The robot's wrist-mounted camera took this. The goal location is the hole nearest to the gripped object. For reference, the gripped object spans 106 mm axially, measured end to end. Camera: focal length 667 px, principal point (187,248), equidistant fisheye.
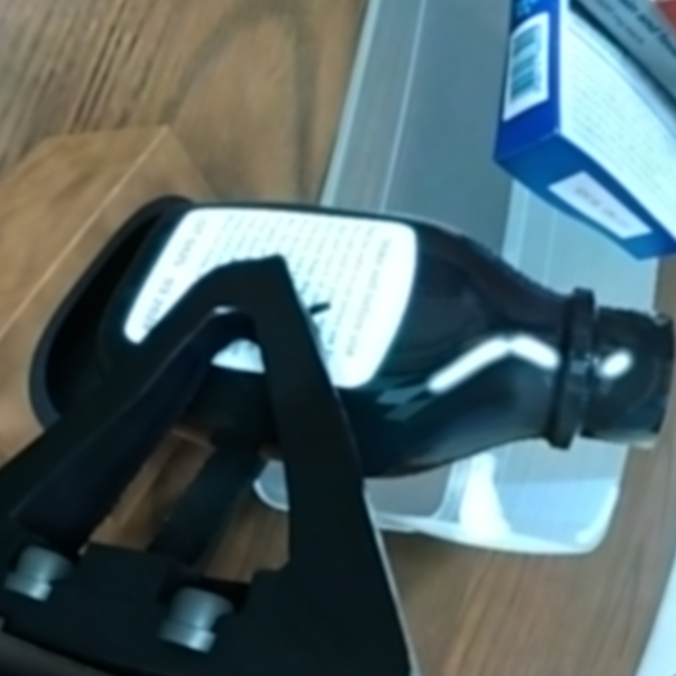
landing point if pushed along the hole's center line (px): (135,299)

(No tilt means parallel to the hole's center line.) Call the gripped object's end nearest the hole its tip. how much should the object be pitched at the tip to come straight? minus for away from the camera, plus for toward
-15°

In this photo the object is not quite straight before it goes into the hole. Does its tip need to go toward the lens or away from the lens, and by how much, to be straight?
Away from the lens, 15°

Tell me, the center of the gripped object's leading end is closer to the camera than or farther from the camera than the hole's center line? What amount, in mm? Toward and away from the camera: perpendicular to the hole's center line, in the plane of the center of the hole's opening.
2.1 mm closer

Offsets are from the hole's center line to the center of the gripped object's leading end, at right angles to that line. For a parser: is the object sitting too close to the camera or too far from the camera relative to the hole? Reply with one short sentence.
It is too close to the camera.

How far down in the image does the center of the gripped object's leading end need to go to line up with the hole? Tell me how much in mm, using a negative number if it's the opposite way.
5.1
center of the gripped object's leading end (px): (152,303)
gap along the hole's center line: 6.1 mm
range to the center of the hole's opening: 15.6 cm
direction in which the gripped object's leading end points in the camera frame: [-0.85, -0.10, 0.51]
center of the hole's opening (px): (137,322)
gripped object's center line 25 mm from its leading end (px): (253,320)
